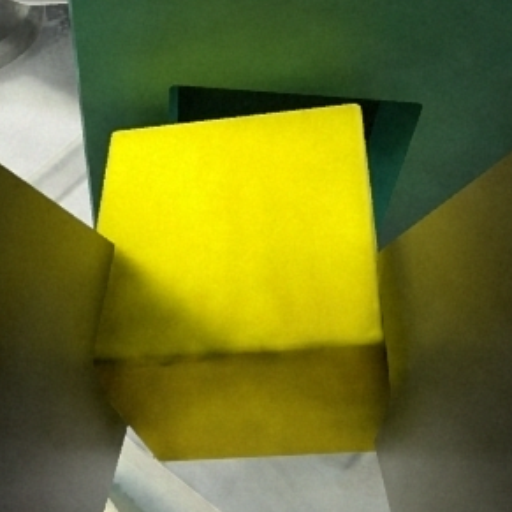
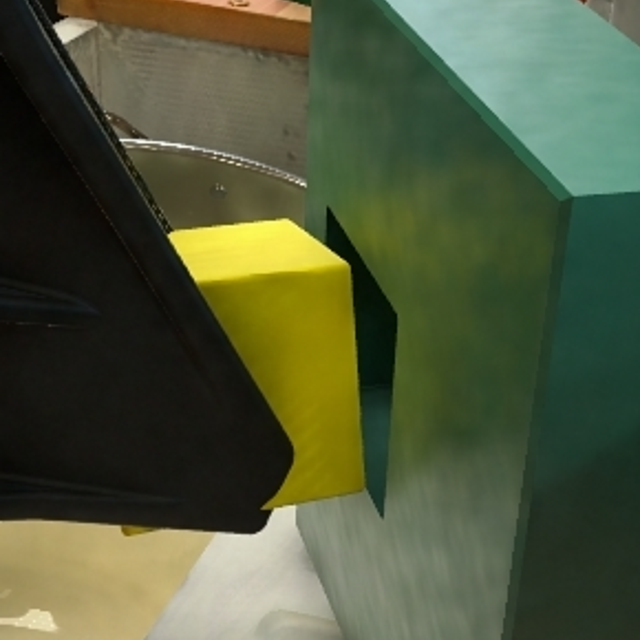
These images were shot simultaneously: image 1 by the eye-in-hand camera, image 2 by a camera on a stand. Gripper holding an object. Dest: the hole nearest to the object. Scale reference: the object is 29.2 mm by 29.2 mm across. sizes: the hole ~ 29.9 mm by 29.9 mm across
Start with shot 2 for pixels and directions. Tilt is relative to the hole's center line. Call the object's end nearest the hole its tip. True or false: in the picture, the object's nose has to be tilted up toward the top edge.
False

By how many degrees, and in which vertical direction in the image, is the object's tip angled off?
2° up

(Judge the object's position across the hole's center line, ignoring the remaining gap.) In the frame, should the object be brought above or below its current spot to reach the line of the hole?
Below

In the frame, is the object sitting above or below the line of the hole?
Above

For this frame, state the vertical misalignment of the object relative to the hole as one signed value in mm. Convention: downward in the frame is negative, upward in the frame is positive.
+1.8 mm

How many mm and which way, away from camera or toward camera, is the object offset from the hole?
3.2 mm away from the camera.

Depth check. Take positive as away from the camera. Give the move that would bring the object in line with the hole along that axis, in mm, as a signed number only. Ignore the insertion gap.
-3.2

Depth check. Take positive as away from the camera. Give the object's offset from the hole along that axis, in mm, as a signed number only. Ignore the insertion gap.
+3.2
